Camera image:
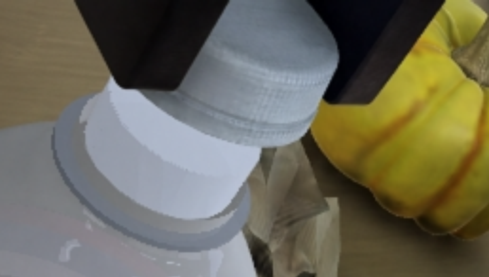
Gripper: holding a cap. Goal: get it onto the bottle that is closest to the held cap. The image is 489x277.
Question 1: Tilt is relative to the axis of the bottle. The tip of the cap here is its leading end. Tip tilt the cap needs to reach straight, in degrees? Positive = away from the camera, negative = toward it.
+5°
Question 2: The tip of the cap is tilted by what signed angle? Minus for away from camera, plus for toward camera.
+5°
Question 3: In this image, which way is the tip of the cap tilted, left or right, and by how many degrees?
Right, 5 degrees
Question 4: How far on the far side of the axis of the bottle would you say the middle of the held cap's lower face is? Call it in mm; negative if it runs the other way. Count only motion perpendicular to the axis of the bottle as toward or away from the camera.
0
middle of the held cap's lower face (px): (213, 77)
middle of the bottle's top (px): (188, 115)
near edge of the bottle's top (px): (162, 159)
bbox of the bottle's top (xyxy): [109, 55, 262, 176]
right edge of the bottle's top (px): (259, 159)
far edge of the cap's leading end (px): (239, 36)
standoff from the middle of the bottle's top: 7 mm
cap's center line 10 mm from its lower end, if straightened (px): (246, 22)
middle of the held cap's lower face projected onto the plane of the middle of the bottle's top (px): (190, 115)
